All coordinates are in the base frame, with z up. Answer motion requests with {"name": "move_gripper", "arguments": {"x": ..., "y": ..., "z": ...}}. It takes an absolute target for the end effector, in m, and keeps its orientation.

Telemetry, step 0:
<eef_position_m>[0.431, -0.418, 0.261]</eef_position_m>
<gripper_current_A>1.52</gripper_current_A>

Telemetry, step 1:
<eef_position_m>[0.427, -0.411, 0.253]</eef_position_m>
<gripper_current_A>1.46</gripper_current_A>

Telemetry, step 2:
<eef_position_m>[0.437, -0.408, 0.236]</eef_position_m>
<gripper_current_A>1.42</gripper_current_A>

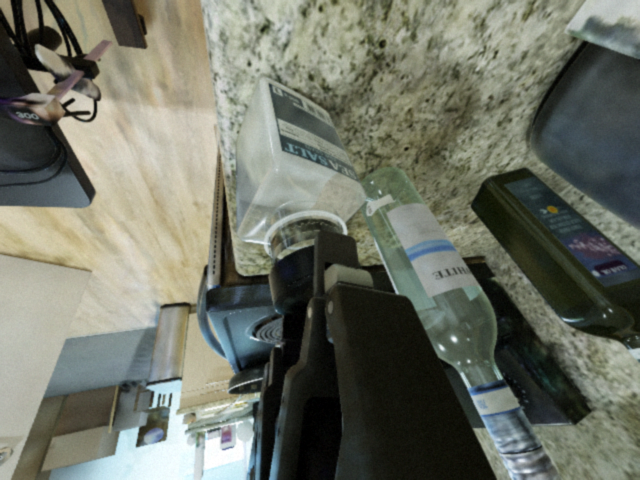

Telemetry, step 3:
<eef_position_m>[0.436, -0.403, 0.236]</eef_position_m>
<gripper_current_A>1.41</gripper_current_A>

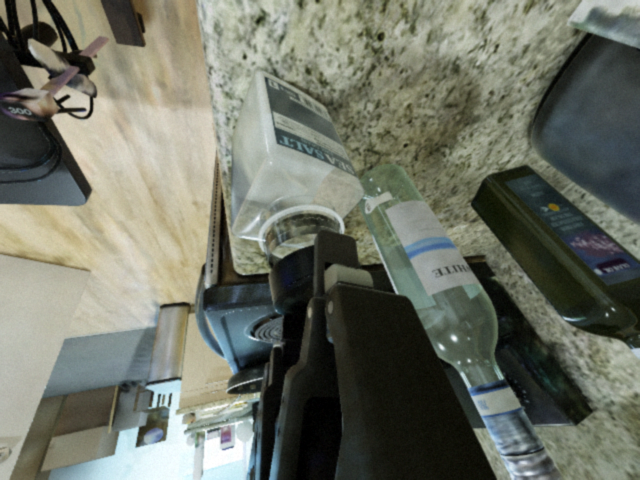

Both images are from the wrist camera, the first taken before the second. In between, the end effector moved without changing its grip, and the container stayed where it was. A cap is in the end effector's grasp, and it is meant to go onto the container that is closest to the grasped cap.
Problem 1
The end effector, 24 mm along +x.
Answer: {"name": "move_gripper", "arguments": {"x": 0.460, "y": -0.403, "z": 0.236}}
